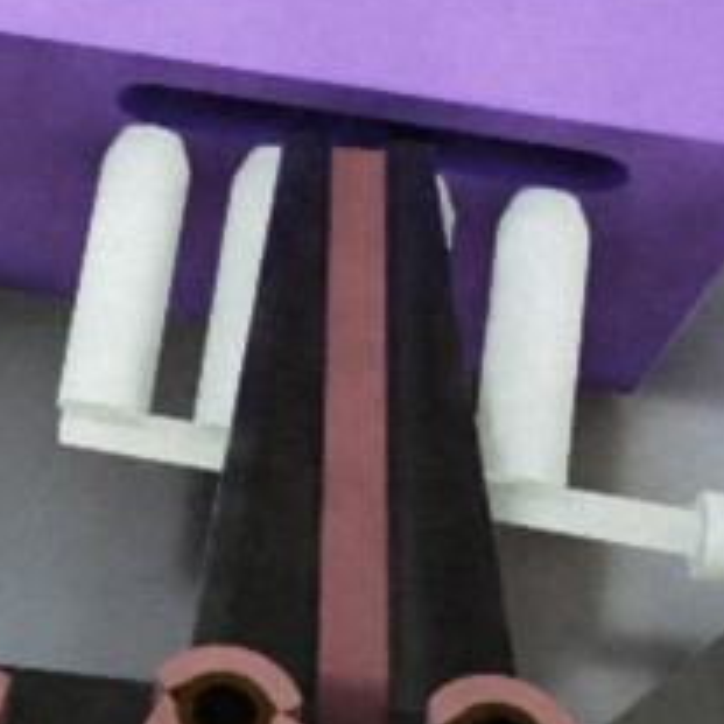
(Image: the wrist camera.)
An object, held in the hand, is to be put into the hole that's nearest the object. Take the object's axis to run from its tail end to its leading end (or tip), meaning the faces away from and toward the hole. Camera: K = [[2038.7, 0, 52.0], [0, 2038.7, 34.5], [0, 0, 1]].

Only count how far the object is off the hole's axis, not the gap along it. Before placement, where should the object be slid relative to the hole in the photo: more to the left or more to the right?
It should be slid more to the right.
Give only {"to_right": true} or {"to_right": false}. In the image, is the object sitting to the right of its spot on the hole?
{"to_right": false}
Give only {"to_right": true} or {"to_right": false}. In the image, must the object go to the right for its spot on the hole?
{"to_right": true}
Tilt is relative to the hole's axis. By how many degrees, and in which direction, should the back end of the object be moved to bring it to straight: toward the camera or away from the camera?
3°, toward the camera
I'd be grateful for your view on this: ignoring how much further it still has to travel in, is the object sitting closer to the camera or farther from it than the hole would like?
farther
